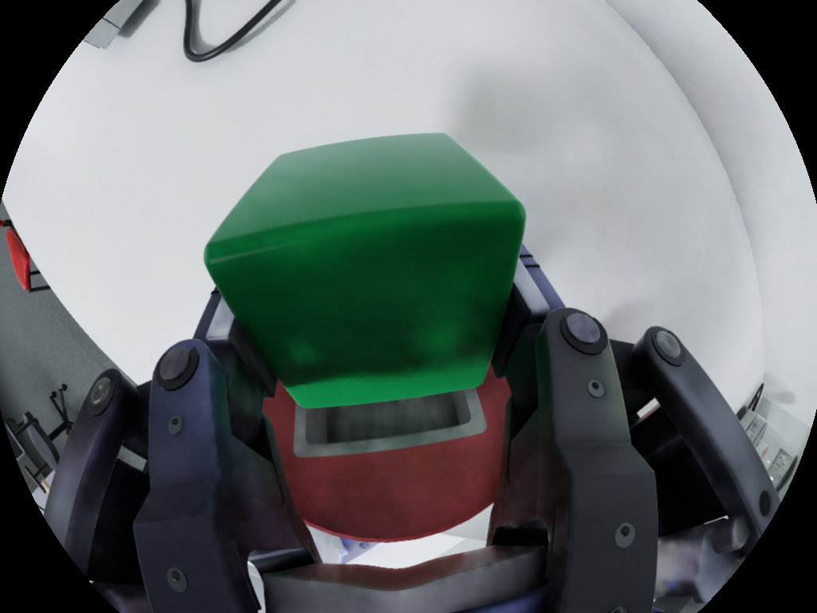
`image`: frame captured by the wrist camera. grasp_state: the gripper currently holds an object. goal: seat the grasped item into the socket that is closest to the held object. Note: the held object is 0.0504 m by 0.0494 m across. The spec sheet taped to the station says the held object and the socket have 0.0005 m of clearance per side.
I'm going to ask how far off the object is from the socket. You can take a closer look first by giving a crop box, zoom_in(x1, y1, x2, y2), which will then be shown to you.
zoom_in(210, 50, 650, 490)
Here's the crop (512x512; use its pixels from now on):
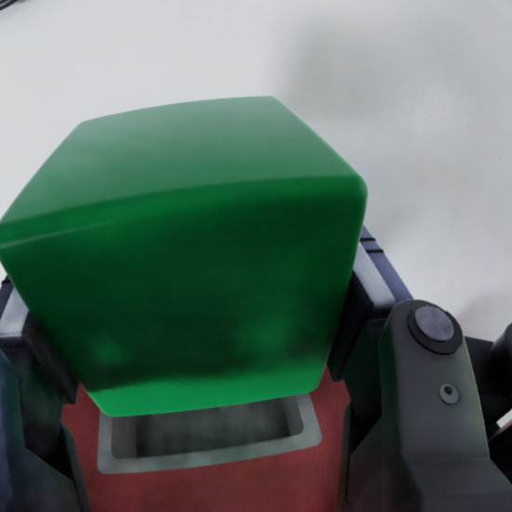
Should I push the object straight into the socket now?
No. Shift the object 4 mm left and 3 mm towards the camera. Then push it straight in.
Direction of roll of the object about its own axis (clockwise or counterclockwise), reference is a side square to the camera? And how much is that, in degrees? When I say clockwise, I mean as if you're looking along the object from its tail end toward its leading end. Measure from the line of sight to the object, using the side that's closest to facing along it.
clockwise, 4 degrees
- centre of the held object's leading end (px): x=202, y=324
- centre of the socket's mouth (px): x=197, y=366
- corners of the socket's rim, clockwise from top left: x=120, y=313, x=265, y=292, x=306, y=433, x=111, y=459
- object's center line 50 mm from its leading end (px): x=172, y=134
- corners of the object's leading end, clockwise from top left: x=122, y=274, x=273, y=254, x=320, y=393, x=105, y=420
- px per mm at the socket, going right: 3.5
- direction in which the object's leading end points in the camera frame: [0.05, 0.70, 0.71]
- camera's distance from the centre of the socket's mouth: 9.8 cm
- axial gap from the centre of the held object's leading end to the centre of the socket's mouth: 14 mm
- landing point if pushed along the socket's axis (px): x=208, y=354
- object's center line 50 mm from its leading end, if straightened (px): x=170, y=134
